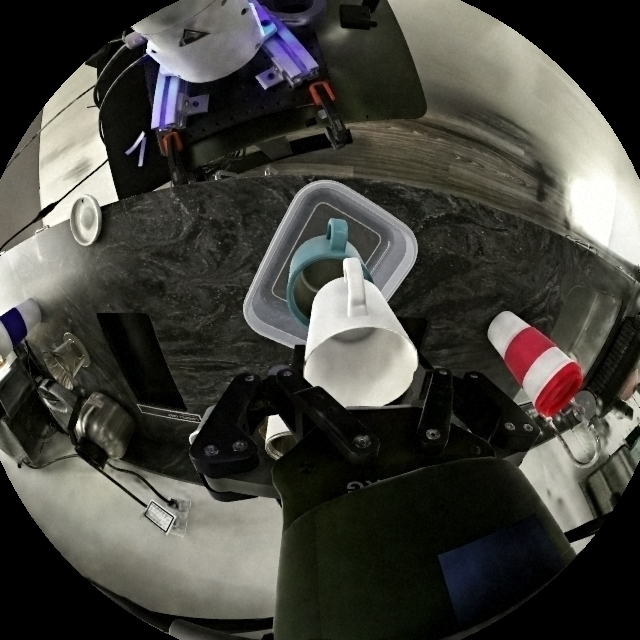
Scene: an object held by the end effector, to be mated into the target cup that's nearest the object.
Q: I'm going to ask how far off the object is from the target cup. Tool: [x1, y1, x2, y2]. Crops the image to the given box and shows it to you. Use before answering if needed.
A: [270, 230, 440, 400]
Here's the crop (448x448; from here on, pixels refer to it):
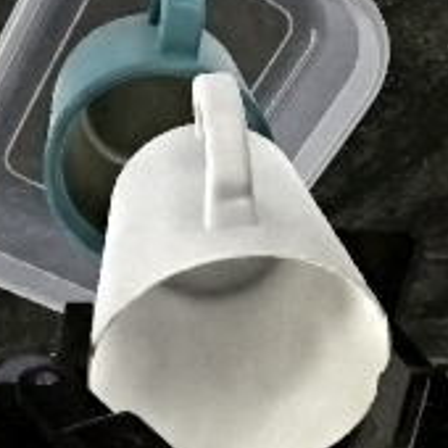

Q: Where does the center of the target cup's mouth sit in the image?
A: [161, 176]

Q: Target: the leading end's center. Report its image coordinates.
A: [207, 212]

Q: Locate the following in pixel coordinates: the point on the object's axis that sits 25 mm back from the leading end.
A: [215, 251]

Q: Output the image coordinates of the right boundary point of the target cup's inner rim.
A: [267, 152]

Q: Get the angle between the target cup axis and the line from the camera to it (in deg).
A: 26

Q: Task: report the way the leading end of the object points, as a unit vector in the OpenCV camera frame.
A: [0.00, -0.51, 0.86]

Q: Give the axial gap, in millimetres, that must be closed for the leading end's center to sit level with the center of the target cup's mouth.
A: 10 mm

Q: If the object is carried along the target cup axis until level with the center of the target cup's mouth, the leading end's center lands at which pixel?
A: [203, 198]

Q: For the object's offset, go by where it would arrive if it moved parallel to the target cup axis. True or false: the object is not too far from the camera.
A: False

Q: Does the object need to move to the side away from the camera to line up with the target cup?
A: No

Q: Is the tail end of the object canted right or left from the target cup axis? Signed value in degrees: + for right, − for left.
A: -2
